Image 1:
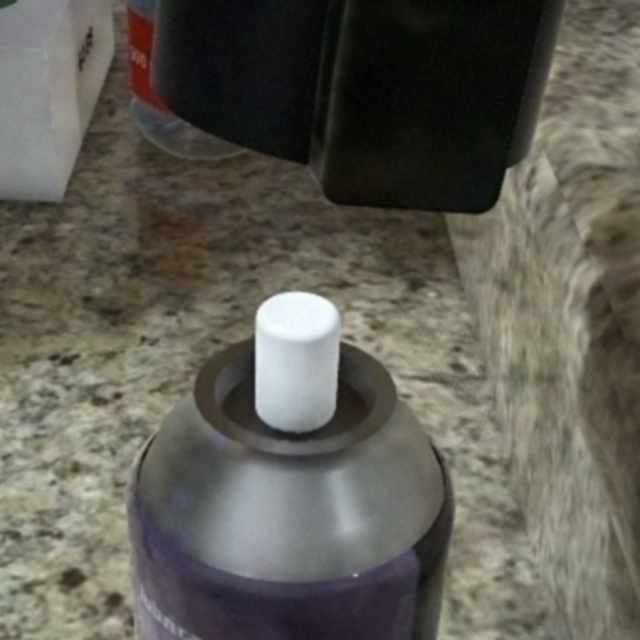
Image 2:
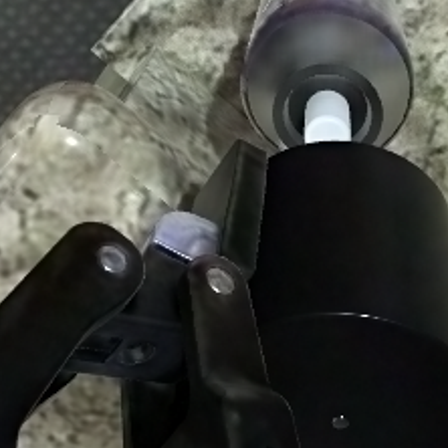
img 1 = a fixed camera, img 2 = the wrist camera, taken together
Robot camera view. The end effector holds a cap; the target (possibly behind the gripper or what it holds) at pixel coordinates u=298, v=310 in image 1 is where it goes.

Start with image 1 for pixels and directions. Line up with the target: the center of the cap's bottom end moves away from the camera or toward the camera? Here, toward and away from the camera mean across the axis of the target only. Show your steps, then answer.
Image 1: leading end at [343, 107], target at [298, 310]
Image 2: leading end at [337, 233], target at [327, 138]
Let g be the gap along the axis, d the offset away from image 1's camera, and s the offset to the right in image 1
s ≈ 4.9 mm
In image 1 it looks 27.3 mm out along the axis: 0.84 g + 0.54 d - 0.01 s = 27.3
In image 2 it looks 2.4 mm across the axis (right is positive): 0.69 d - 0.73 s = 2.4
Solving: g = 27.0 mm, d = 8.7 mm
Final answer: Toward
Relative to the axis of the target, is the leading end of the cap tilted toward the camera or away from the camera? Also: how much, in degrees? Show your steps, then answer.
Leading end at [343, 107]
10 mm back along its center line: [355, 32]
If it were straight, that would be at [347, 34]
The difference has a component of 3.4 px away from the camera
At about 2.85 px/mm, that's 3.4 / 2.85 = 1.2 mm
Its back end leans asin(1.2 / 10) = 7° that way, so its leading end points toward the camera
Final answer: 7° toward
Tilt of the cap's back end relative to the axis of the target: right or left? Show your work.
Leading end at [343, 107]
10 mm back along its center line: [355, 32]
If it were straight, that would be at [347, 34]
The difference has a component of 8.2 px right
At about 7.73 px/mm, that's 8.2 / 7.73 = 1.1 mm
Its back end leans asin(1.1 / 10) = 6° that way, so its leading end points left
Final answer: Right
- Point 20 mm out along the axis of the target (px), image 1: [303, 182]
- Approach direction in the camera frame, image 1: [-0.07, 0.80, 0.60]
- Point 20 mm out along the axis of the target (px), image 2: [327, 178]
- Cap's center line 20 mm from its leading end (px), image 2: [339, 303]
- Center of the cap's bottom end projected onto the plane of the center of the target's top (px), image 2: [336, 173]
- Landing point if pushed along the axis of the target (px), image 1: [334, 280]
